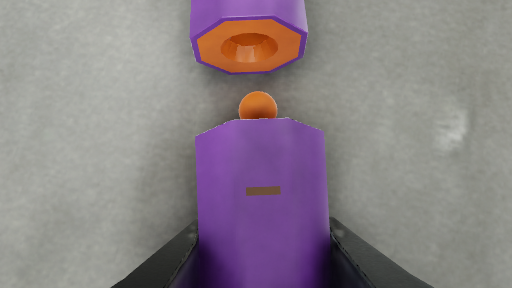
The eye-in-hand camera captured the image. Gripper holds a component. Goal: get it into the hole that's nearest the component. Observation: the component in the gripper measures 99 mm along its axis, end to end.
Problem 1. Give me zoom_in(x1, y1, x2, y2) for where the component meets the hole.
zoom_in(120, 0, 380, 260)
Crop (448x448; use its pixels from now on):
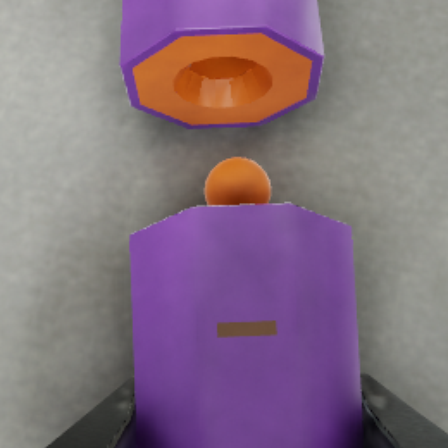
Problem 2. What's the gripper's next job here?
Move the component 1.6 mm left. Then push it straight in.
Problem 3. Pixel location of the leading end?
(236, 160)
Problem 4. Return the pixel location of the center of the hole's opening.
(223, 82)
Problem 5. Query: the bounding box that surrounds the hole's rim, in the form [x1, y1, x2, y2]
[175, 57, 270, 105]
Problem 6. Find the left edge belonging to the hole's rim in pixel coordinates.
(174, 85)
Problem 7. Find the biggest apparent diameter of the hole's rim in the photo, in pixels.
95 px
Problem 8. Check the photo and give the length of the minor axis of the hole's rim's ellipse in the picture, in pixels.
47 px
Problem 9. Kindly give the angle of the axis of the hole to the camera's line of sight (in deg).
60.7°
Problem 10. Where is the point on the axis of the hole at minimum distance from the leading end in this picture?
(226, 163)
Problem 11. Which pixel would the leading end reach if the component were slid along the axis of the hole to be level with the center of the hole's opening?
(232, 80)
